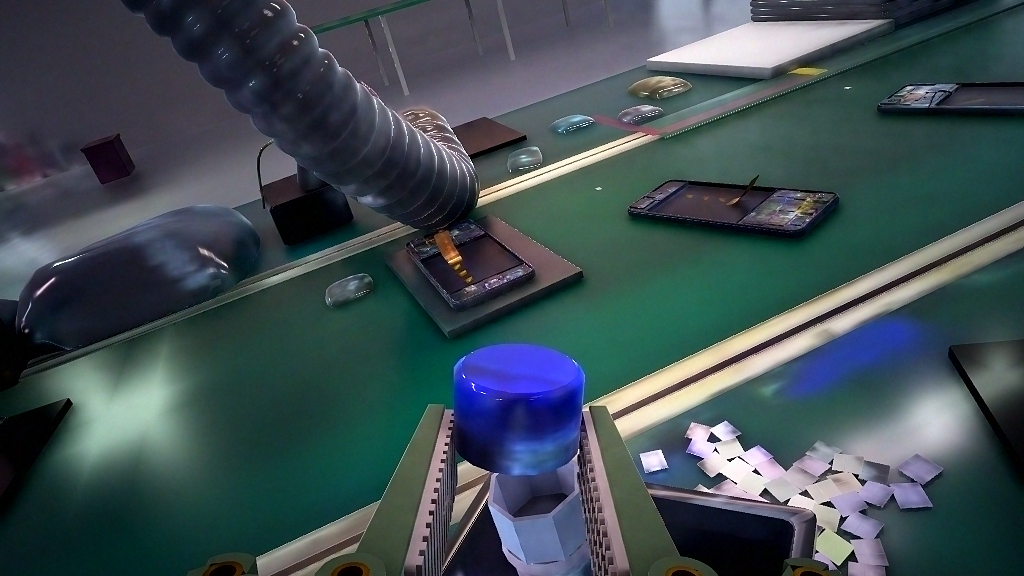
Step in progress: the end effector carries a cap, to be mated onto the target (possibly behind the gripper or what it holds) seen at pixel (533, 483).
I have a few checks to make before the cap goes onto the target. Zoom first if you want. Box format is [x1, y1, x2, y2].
[370, 296, 650, 576]
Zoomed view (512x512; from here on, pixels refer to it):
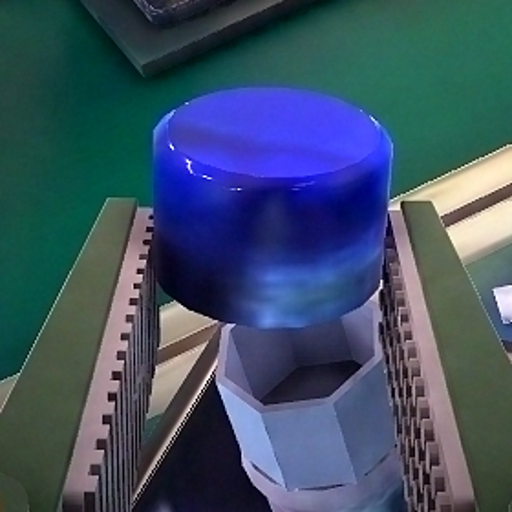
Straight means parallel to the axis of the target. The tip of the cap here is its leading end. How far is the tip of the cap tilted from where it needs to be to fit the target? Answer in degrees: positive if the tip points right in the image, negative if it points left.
-18°
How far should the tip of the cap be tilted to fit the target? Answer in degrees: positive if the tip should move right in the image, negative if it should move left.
+18°
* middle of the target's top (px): (299, 342)
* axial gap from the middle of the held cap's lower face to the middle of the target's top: 21.1 mm
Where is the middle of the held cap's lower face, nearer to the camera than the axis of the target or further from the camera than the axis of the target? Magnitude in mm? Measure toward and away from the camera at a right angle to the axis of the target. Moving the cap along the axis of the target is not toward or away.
nearer, 4.4 mm
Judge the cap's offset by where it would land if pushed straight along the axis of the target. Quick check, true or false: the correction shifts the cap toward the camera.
False
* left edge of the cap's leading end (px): (151, 268)
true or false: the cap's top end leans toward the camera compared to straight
false
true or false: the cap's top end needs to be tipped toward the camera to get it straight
true
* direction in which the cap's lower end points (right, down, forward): [-0.03, 0.95, 0.31]
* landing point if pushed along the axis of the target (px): (300, 363)
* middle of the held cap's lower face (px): (267, 261)
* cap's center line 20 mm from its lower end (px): (272, 138)
